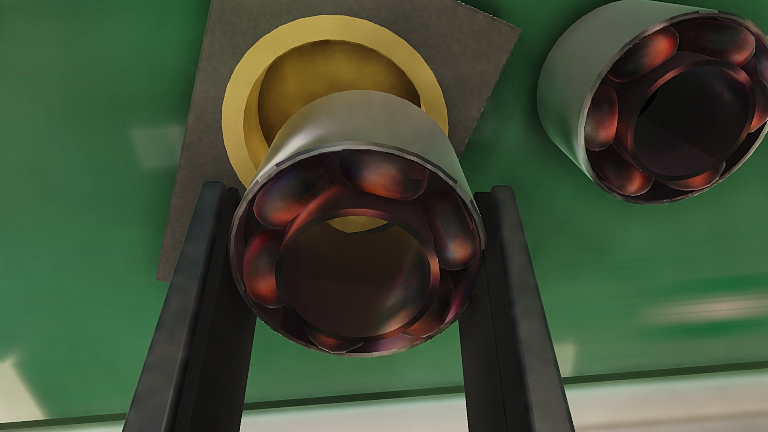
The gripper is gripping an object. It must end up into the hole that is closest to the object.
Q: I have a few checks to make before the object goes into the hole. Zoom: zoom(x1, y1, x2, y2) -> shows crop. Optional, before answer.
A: zoom(140, 0, 530, 390)
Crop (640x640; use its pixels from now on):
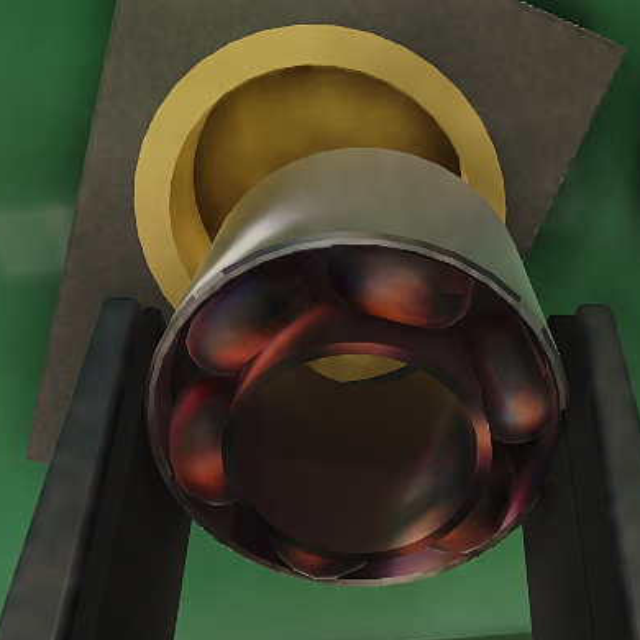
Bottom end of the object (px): [365, 305]
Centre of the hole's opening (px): [321, 223]
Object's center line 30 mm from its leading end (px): [359, 422]
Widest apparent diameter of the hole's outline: 305 px
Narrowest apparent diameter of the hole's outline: 287 px
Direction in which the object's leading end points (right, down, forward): [-0.02, -0.48, 0.88]
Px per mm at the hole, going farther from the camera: 6.2
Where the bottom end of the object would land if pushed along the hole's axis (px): [366, 267]
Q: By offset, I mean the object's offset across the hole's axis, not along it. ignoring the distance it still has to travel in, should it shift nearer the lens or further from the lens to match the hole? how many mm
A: nearer the lens, 6 mm
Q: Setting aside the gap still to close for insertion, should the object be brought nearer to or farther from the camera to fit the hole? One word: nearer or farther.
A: nearer
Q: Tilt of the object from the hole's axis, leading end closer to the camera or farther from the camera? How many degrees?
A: Closer, 0.6°
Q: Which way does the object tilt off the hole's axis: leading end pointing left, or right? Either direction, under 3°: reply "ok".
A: ok
